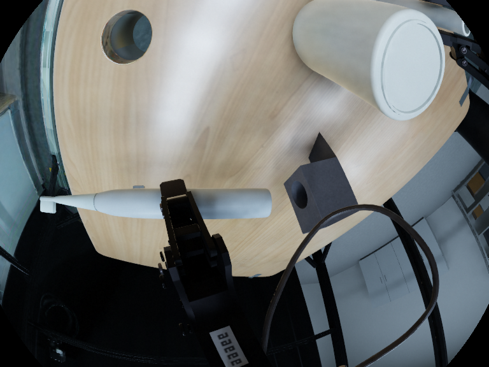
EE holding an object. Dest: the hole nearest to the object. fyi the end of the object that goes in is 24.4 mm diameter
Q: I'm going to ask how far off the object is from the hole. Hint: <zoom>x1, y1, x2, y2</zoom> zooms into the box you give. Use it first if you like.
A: <zoom>190, 130, 360, 300</zoom>
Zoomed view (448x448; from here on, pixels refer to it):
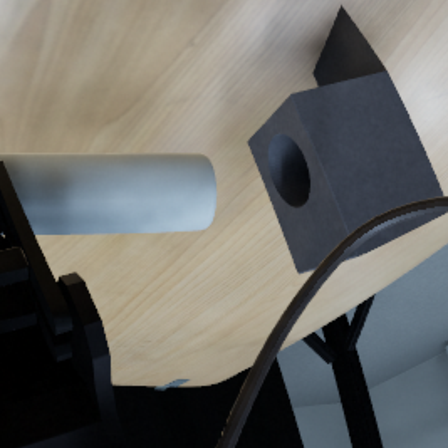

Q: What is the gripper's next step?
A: Tilt the object's tail end 14° toward the bottom of the picture, pivoting on its leading end. Shift the object 1.7 mm toward the bottom of the picture and 3.7 mm further from the camera. Then push it straight in.

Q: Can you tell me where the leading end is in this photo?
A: (204, 191)

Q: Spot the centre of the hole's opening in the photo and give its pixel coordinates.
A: (287, 171)

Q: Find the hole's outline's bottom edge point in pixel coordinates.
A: (298, 207)

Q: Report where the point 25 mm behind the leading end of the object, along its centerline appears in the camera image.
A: (126, 193)

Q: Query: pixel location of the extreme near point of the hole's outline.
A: (307, 165)

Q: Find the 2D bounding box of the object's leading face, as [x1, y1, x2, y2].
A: [192, 153, 218, 229]

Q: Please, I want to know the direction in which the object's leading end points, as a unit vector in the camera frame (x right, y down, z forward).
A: [0.98, 0.00, 0.22]

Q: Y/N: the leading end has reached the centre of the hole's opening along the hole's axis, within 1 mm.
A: no

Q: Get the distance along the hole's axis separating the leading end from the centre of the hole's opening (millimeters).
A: 33.0

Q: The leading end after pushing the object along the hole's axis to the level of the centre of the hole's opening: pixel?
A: (291, 164)
